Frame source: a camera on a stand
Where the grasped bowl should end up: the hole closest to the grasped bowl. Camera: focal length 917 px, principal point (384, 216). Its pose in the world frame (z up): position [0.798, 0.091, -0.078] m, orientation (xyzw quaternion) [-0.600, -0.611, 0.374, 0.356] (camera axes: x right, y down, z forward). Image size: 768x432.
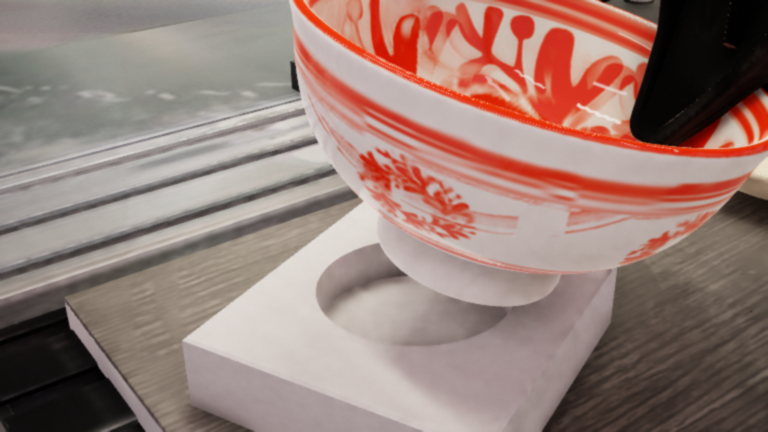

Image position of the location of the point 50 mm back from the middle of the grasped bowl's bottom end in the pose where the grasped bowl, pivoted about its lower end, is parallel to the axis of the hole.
(471, 69)

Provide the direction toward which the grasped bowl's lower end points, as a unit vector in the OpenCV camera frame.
[-0.24, 0.85, 0.47]

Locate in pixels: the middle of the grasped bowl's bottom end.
(465, 253)

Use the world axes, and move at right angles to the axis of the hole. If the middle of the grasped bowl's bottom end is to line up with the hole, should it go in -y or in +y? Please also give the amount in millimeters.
-y, 13.2 mm

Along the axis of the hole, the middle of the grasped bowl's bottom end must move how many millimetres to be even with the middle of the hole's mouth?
11.3 mm

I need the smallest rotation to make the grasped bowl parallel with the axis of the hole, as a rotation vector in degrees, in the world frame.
[14, 0, 0]

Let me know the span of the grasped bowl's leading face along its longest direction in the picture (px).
187 px

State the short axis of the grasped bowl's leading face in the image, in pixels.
90 px

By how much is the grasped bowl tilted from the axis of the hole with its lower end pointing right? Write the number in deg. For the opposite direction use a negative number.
-14

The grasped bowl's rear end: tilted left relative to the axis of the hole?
No

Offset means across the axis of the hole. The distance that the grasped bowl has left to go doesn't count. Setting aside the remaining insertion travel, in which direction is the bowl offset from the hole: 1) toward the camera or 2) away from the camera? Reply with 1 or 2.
1

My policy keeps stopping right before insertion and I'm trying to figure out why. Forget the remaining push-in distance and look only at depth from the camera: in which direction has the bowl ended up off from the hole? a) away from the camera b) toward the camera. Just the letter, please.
b

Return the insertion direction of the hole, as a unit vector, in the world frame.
[0.00, 0.00, -1.00]

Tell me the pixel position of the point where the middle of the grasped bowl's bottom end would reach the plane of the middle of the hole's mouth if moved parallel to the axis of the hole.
(464, 290)

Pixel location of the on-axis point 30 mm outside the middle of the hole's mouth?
(415, 187)

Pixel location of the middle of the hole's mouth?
(415, 287)
